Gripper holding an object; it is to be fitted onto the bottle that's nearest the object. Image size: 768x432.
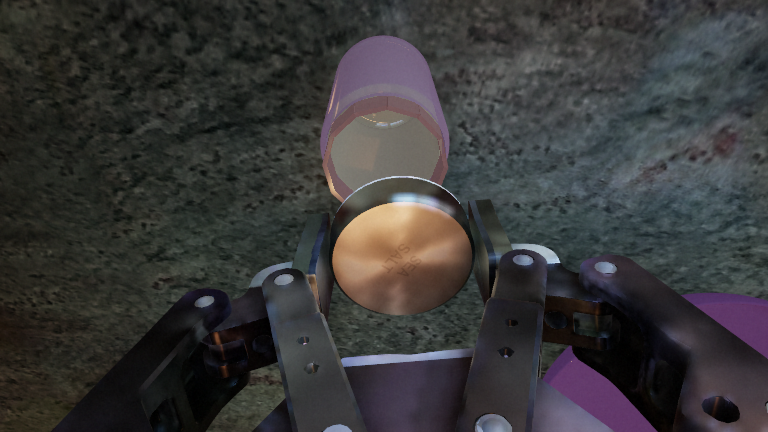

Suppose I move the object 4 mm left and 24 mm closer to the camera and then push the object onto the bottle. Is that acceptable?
Yes. It's already straight, so go ahead.
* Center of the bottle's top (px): [385, 166]
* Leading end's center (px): [400, 236]
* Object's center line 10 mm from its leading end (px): [401, 254]
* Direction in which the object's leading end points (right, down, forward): [-0.03, -0.52, 0.85]
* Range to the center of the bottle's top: 16.9 cm
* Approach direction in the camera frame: [-0.01, -0.50, 0.87]
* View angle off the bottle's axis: 25 degrees
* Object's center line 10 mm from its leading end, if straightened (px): [401, 253]
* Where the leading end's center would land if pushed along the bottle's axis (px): [399, 230]
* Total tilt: 2 degrees
